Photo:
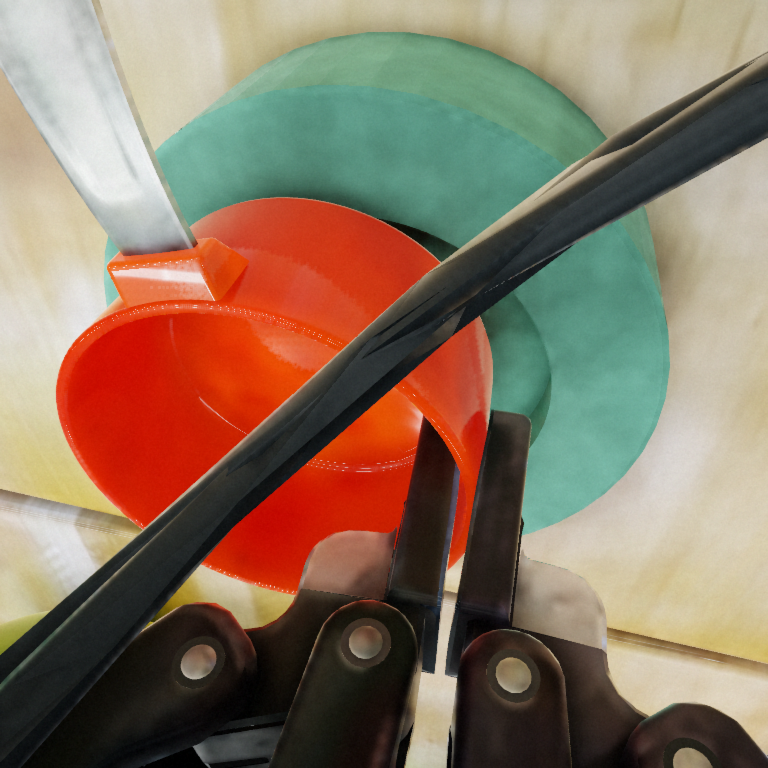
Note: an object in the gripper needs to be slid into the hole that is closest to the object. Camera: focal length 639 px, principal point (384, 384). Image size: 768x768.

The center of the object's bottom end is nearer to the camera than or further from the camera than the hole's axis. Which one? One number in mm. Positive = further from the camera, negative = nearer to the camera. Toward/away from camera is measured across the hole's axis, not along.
-3.9
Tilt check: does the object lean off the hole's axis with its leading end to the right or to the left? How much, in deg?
0°
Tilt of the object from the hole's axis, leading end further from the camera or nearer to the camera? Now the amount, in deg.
0°
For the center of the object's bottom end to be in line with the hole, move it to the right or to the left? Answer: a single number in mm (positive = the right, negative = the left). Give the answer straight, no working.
11.0
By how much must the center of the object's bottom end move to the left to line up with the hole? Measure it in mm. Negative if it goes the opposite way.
-11.0
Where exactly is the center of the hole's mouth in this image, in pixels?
(366, 380)
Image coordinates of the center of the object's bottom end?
(321, 354)
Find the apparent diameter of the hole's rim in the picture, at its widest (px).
365
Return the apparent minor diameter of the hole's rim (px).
267
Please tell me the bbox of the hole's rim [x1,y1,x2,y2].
[196, 214, 550, 497]
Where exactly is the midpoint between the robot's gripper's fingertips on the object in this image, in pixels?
(473, 446)
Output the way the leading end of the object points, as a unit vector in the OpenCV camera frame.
[0.22, -0.66, 0.72]
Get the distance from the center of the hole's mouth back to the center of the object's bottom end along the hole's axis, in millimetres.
2.0
